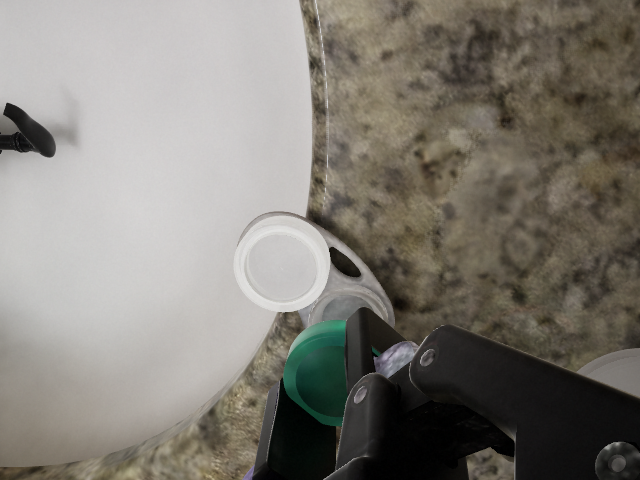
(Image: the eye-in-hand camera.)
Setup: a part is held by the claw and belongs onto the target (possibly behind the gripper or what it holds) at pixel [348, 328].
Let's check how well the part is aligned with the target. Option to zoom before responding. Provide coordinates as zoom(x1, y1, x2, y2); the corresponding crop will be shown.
zoom(250, 250, 430, 430)
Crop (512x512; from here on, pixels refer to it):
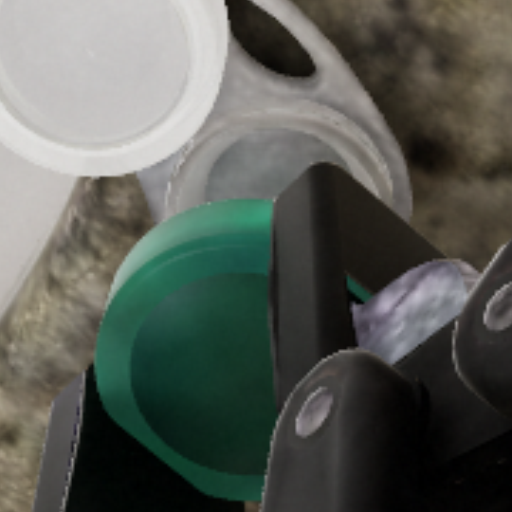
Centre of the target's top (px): [279, 224]
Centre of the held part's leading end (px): [251, 328]
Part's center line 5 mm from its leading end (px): [248, 354]
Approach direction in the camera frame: [0.09, -0.32, 0.94]

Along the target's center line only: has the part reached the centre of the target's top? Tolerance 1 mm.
No
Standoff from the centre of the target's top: 20.2 mm
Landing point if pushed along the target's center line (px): [261, 237]

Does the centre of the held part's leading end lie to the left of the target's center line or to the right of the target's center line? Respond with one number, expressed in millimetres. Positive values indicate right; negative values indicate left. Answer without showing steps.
-1.9

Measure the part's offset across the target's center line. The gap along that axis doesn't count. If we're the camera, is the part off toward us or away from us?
away from us
